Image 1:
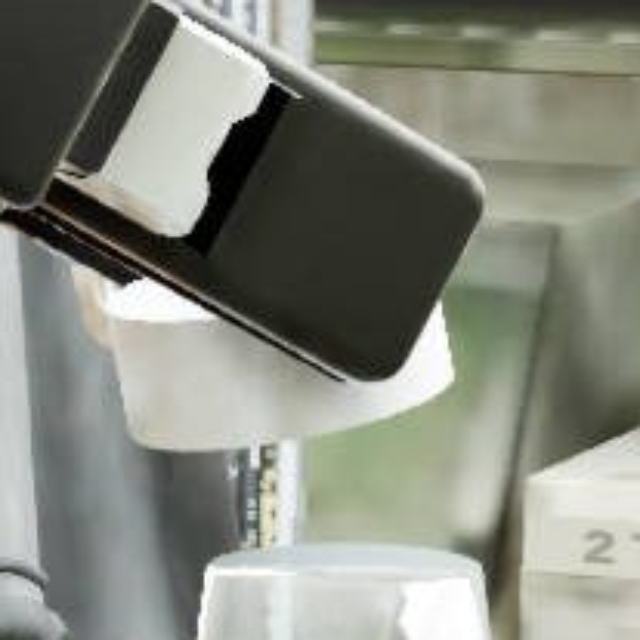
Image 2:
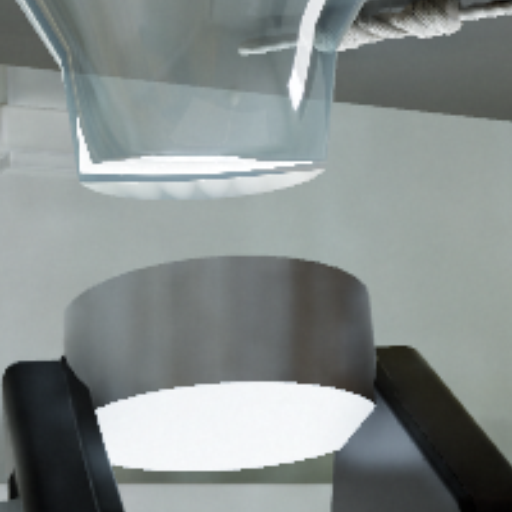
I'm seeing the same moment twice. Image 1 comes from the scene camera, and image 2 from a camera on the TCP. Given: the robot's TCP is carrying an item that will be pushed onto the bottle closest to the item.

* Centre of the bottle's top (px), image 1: (344,566)
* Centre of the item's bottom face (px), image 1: (291,403)
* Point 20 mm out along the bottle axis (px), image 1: (346,349)
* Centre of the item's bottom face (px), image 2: (213,313)
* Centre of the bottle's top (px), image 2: (201,172)
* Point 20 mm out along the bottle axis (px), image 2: (209,367)
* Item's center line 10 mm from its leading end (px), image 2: (221,410)
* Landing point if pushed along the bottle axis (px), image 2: (207,160)
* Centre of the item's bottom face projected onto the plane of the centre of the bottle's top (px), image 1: (290,570)
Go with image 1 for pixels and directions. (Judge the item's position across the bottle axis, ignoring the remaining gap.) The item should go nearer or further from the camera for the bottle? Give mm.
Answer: Further, 2.1 mm.
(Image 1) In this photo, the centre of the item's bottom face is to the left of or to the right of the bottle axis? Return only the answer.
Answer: Left
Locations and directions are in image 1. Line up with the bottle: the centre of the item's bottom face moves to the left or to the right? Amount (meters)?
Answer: 0.0049 m right
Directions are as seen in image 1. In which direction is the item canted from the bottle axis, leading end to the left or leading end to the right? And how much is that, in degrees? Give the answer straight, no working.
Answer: 10.7° right
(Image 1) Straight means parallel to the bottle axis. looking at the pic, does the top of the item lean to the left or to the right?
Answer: left
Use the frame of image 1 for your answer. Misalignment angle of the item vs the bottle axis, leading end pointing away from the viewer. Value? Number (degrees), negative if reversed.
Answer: +4.2
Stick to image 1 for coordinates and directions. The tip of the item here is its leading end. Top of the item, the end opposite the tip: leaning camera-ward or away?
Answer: Camera-ward
